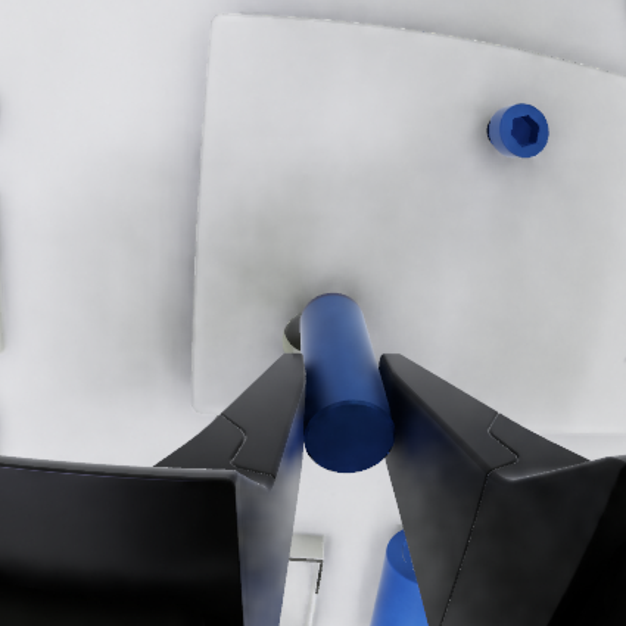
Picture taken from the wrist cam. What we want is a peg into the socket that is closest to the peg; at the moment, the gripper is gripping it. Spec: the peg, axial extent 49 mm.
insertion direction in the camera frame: [0.02, -0.27, 0.96]
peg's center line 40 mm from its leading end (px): (345, 411)
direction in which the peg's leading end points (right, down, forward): [0.02, -0.41, 0.91]
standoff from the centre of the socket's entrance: 4.2 mm
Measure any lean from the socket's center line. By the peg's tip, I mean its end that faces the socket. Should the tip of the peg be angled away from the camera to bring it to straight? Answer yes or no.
yes
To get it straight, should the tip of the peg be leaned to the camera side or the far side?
Lean it 8° to the far side.
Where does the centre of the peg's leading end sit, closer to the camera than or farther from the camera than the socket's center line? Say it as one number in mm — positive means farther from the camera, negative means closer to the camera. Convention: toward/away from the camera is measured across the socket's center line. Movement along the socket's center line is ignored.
-5.7
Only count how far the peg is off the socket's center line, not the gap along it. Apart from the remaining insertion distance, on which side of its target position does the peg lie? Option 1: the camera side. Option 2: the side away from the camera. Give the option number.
1
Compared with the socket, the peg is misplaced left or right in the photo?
Right
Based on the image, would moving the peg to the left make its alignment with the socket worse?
No
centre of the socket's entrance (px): (314, 341)
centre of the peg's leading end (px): (331, 321)
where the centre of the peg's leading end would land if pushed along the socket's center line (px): (330, 317)
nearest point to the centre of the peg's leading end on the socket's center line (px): (315, 346)
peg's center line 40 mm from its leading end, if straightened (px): (346, 384)
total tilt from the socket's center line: 8°
